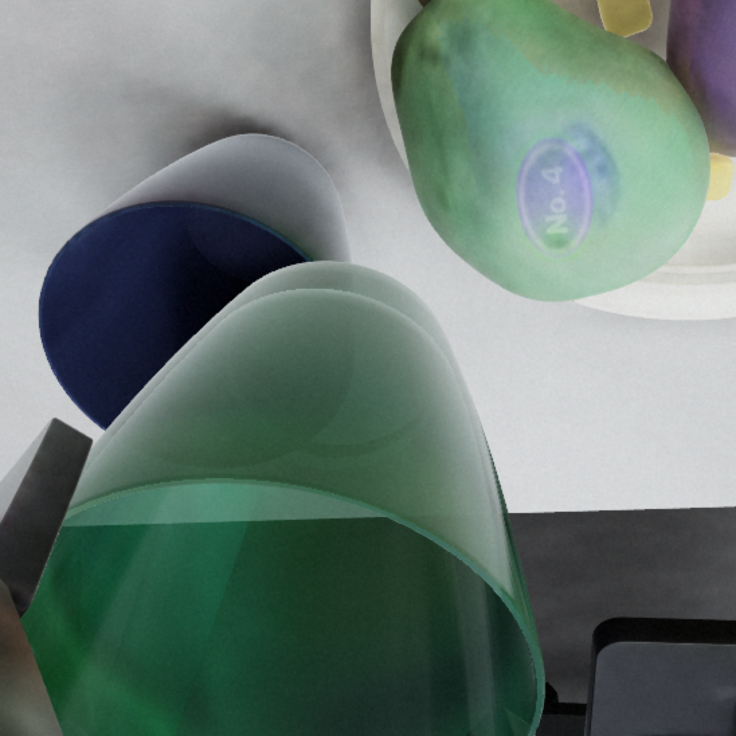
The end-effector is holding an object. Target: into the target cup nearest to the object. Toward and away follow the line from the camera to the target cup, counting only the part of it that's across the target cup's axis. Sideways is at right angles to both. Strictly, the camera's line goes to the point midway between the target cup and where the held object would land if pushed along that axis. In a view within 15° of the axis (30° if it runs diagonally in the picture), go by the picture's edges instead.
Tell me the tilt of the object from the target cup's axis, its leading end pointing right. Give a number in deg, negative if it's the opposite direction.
-1
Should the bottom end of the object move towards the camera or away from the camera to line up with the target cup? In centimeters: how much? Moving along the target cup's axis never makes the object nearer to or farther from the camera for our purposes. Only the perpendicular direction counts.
away, 2.4 cm
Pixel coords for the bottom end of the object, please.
(333, 362)
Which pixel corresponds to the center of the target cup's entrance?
(196, 346)
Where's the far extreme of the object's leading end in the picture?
(298, 447)
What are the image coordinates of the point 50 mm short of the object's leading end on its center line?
(301, 531)
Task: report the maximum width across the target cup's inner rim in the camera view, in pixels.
311 px
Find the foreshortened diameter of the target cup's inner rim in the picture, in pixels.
247 px
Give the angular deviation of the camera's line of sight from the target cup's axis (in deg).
37°
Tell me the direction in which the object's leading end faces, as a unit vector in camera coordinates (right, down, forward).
[0.07, -0.53, 0.85]
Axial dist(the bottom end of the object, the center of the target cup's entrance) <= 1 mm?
no
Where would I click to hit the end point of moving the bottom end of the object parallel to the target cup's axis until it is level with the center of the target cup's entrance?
(345, 310)
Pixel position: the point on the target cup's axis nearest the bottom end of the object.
(171, 399)
